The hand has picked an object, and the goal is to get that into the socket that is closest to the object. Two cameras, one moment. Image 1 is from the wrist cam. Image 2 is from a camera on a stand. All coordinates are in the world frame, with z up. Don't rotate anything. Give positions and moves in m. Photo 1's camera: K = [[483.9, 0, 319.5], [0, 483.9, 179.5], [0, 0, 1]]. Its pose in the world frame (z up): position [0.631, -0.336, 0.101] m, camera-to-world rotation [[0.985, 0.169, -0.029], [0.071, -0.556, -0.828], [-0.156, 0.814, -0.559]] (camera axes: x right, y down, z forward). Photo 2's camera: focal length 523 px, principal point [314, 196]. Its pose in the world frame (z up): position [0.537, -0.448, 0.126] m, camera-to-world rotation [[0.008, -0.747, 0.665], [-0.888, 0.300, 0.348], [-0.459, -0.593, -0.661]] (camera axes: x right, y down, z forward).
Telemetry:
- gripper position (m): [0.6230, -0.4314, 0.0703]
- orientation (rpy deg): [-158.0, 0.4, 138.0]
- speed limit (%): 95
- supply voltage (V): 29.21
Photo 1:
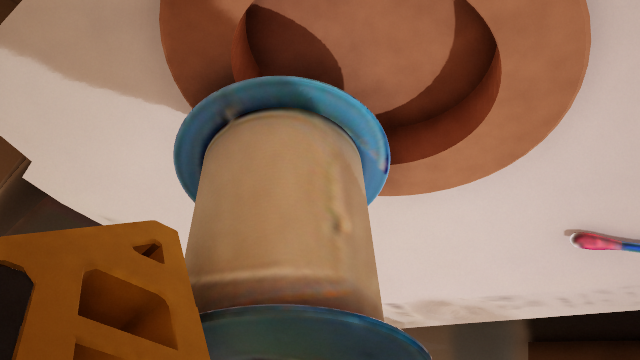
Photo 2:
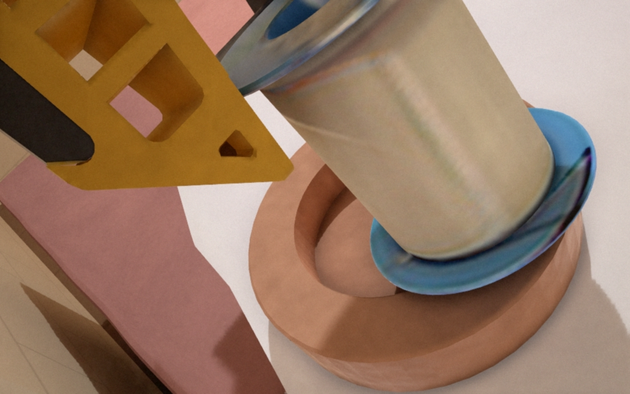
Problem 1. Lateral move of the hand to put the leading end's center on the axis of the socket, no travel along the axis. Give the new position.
[0.6388, -0.4087, 0.0703]
